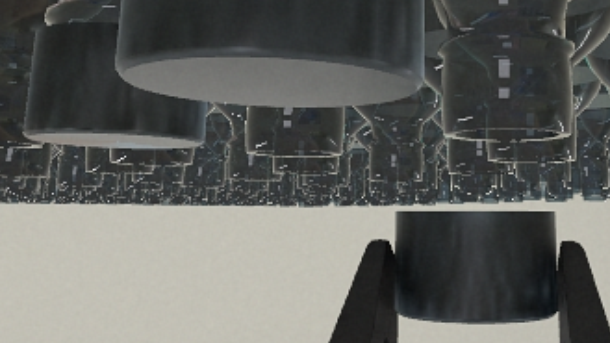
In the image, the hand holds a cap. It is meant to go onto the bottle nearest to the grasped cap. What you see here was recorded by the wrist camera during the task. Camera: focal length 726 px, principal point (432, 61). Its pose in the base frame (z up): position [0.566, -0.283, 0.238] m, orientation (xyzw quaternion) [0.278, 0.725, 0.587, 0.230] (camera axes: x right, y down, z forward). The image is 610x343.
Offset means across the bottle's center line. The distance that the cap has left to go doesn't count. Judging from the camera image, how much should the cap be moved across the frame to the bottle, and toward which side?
5.9 mm toward the right
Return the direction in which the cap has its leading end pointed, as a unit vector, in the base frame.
[0.01, 0.00, -1.00]
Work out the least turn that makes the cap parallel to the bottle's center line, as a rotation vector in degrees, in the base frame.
[0, 0, 0]
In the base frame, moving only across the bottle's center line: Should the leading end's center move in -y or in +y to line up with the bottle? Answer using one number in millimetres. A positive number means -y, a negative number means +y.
-10.9
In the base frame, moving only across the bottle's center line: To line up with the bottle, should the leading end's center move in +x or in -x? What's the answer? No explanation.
+x
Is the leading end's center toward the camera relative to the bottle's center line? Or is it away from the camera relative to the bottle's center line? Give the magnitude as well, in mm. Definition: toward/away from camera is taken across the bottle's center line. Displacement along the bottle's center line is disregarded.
Unclear from this view: probably between 12.0 mm toward and 2.0 mm away. I'd look again from closer, or from another side.
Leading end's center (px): (475, 211)
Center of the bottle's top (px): (506, 135)
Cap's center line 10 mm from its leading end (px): (475, 270)
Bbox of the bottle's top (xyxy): [442, 127, 571, 141]
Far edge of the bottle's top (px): (505, 141)
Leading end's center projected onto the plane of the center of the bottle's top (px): (474, 129)
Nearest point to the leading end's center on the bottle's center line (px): (507, 211)
